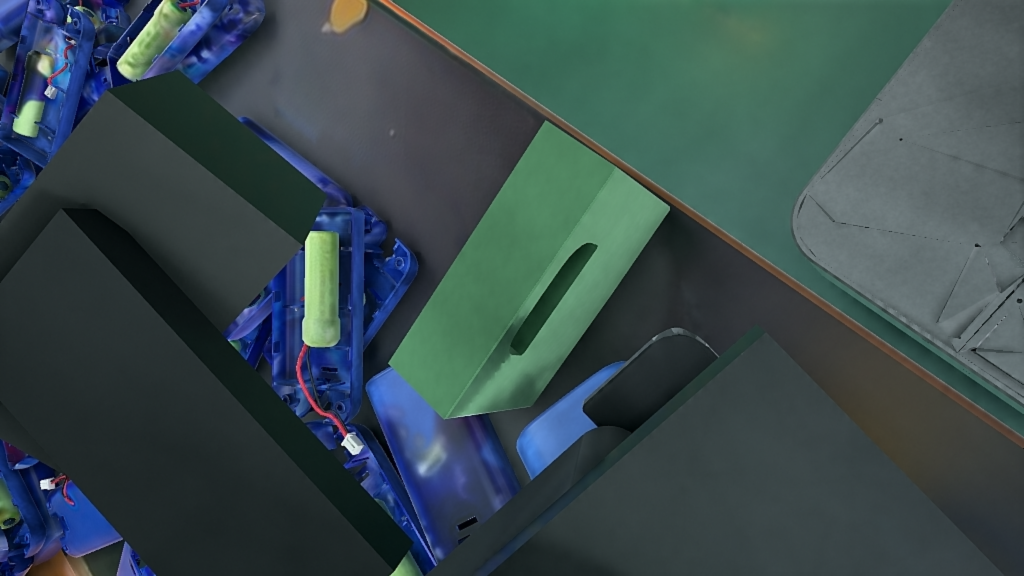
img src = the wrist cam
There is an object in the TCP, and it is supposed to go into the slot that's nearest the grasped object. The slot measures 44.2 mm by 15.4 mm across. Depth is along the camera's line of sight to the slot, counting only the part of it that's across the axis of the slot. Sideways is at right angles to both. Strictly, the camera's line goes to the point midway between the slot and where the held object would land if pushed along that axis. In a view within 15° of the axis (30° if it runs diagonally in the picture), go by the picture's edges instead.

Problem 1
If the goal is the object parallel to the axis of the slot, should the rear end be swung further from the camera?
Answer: Yes
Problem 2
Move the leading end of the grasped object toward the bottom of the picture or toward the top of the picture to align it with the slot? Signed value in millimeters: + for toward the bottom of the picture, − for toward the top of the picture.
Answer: -19.3
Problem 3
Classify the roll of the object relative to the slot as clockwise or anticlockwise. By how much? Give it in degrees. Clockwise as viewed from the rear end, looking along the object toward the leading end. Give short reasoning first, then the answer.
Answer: Across its leading end, its midline runs from (516, 444) to (629, 359)
Matched to the slot, that would run from (527, 450) to (619, 351)
So it's rolled about 16° clockwise
So: Clockwise, 16°
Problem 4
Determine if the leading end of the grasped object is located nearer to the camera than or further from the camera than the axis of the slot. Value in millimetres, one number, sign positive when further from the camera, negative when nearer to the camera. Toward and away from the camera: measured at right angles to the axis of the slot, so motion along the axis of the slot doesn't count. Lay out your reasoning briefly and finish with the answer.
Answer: Leading end at (572, 402), slot at (550, 300)
Gap along the axis ≈ 27.9 mm
Pushed straight in, it lands at (505, 343)
Its miss has a component of 5.8 px nearer to the camera
Scale that way ≈ 1.22 px/mm
Offset = 5.8 / 1.22 = 4.8 mm
So: -4.8
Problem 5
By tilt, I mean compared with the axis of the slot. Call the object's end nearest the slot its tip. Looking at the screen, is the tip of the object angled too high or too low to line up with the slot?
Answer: Too high
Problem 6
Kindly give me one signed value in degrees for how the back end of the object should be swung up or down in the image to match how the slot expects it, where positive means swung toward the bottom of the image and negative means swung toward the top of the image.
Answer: -13°
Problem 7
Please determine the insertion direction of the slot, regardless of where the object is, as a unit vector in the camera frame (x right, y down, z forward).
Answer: [-0.70, -0.58, 0.42]
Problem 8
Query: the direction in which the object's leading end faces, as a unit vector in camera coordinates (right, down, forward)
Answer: [-0.36, -0.58, 0.73]
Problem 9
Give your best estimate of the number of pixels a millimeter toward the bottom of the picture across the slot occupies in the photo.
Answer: 3.2
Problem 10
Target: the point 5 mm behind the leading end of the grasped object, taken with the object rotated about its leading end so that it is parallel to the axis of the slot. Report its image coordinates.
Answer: (584, 413)
